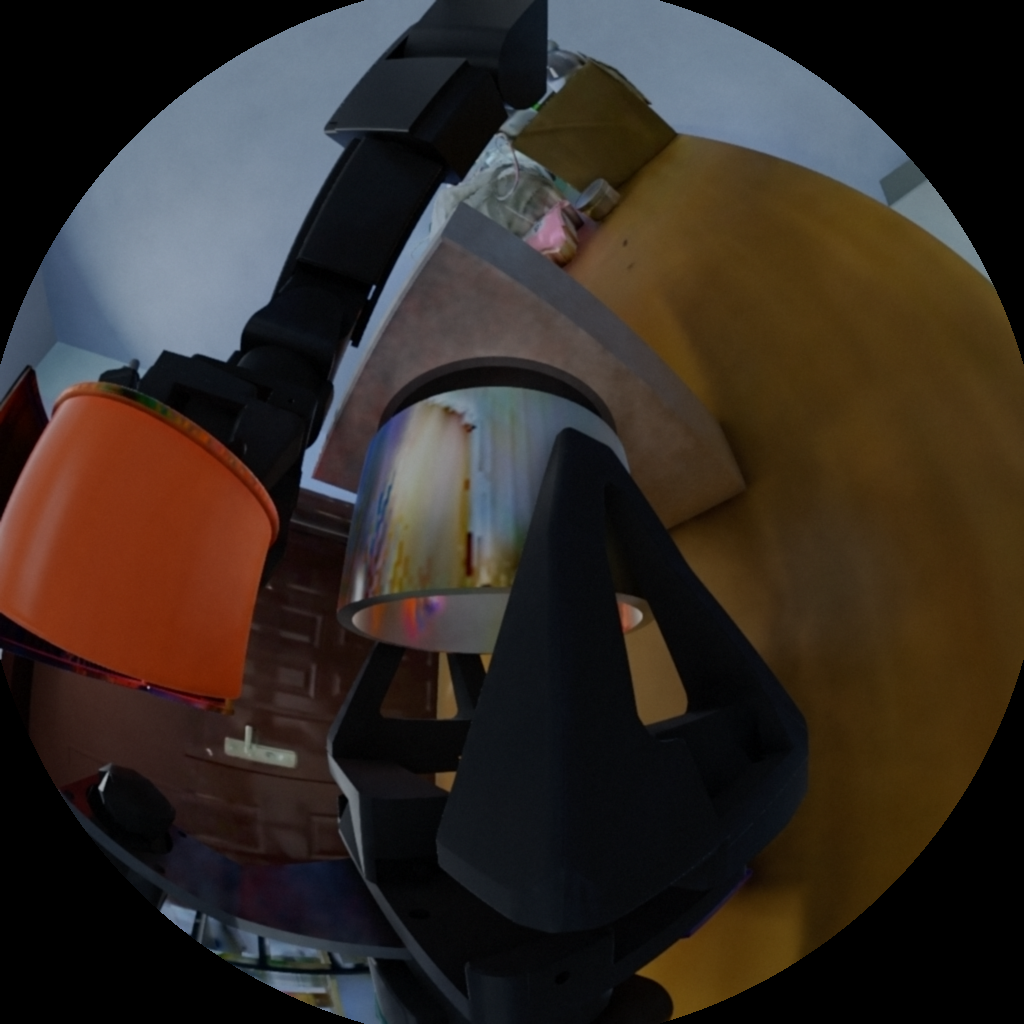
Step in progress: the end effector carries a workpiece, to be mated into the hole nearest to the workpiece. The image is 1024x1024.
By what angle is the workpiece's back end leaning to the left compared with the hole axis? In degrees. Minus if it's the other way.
-0.9
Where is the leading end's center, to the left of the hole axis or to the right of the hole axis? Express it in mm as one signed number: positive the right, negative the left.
0
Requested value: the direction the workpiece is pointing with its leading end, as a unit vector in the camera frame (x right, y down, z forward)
[-0.03, -0.87, 0.50]
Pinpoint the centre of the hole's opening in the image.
[496, 456]
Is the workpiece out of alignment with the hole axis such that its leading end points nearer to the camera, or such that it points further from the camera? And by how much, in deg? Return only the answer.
nearer, 1.3°
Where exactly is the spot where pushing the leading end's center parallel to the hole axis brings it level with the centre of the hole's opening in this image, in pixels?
[496, 436]
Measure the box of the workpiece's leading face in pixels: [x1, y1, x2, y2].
[364, 387, 625, 542]
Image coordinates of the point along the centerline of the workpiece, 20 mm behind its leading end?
[496, 543]
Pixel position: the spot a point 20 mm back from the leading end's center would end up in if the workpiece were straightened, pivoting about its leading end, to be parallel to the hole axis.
[495, 543]
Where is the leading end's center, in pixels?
[495, 487]
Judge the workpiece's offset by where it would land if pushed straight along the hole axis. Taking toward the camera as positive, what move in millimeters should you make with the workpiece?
-11 mm
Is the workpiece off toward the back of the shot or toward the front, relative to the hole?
Toward the front
